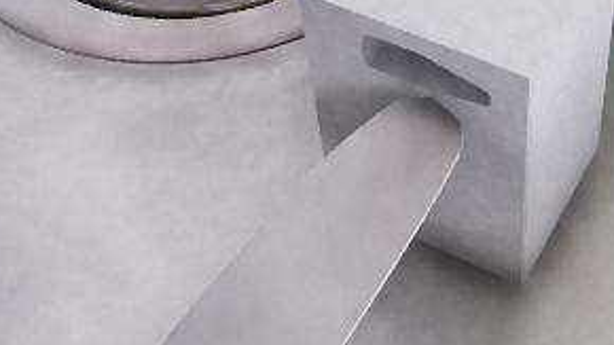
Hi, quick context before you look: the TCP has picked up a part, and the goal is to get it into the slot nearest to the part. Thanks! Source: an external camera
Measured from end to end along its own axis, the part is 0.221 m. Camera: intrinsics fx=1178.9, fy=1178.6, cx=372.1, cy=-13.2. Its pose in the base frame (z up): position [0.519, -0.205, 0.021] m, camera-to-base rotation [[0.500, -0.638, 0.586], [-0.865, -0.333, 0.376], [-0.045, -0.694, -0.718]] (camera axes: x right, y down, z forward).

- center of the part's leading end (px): (437, 100)
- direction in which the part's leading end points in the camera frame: [0.51, -0.64, 0.58]
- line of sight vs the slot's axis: 56°
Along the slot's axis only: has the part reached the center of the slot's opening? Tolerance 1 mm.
yes
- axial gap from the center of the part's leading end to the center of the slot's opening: 0.5 mm
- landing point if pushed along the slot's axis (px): (439, 98)
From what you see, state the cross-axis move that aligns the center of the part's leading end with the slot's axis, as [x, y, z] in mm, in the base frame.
[0.0, 2.2, 4.3]
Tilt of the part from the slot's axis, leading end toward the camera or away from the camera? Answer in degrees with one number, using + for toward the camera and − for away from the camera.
0
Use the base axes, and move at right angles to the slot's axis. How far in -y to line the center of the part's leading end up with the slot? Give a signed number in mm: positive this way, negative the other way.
-2.2
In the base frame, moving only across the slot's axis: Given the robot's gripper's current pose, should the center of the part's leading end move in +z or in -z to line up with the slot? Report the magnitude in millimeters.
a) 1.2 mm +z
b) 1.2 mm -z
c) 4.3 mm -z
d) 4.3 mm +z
d
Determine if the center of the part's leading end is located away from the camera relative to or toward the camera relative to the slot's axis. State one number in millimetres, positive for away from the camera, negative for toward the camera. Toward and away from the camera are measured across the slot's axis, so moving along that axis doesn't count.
3.2
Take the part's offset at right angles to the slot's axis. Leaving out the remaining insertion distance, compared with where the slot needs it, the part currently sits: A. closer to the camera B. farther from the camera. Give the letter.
B
